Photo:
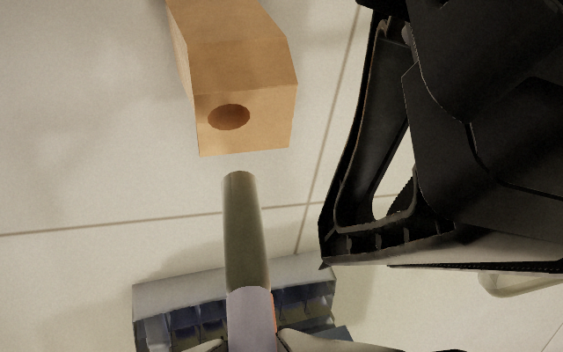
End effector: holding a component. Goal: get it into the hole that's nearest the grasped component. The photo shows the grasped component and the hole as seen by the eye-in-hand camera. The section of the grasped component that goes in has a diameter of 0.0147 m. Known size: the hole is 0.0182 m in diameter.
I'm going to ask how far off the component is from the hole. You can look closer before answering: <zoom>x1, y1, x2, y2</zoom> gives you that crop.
<zoom>100, 62, 390, 352</zoom>
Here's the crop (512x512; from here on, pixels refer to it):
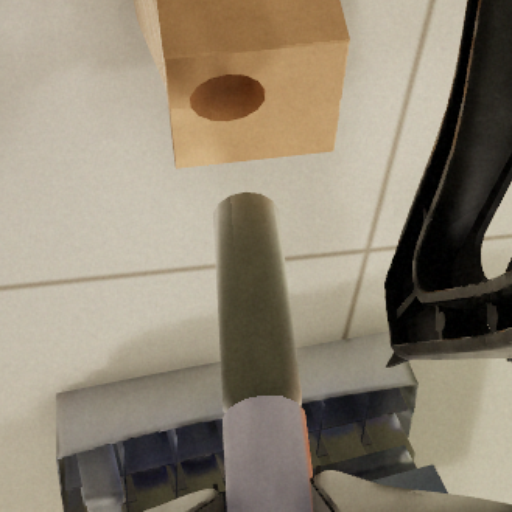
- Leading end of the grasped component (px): (245, 213)
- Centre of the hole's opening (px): (227, 98)
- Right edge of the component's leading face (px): (279, 209)
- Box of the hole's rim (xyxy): [190, 74, 265, 121]
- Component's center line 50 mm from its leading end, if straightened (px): (281, 433)
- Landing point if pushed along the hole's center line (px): (227, 97)
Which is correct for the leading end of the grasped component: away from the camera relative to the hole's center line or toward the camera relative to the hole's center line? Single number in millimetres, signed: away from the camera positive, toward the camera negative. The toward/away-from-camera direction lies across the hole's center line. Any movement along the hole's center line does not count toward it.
-0.5
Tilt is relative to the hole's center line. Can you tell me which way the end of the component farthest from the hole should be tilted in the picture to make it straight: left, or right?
Right
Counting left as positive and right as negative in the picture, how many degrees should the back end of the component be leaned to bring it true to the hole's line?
-3°
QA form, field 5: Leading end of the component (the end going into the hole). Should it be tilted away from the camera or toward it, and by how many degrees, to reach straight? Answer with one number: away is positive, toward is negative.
-16°
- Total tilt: 17 degrees
